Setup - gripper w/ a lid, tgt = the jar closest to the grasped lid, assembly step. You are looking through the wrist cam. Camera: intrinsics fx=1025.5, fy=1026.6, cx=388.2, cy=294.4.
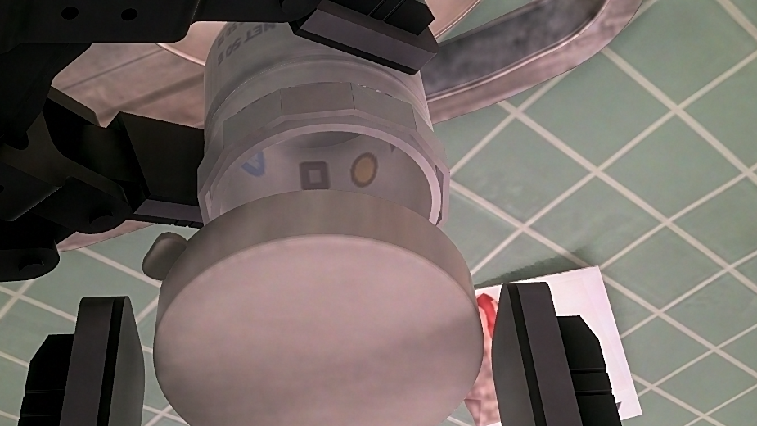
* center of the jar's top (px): (327, 213)
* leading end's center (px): (308, 310)
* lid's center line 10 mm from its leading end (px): (309, 353)
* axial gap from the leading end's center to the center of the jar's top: 34.2 mm
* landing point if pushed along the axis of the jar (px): (297, 171)
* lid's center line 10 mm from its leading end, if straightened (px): (311, 357)
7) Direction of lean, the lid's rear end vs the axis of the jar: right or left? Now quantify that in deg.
1° left
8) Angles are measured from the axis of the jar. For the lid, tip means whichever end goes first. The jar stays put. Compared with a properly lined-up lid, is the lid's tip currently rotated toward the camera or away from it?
The tip is rotated 6° away from the camera.
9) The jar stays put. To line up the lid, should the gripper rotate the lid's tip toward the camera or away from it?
Rotate the tip 6° toward the camera.
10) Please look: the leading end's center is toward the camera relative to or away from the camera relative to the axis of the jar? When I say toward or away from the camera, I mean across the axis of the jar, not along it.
toward
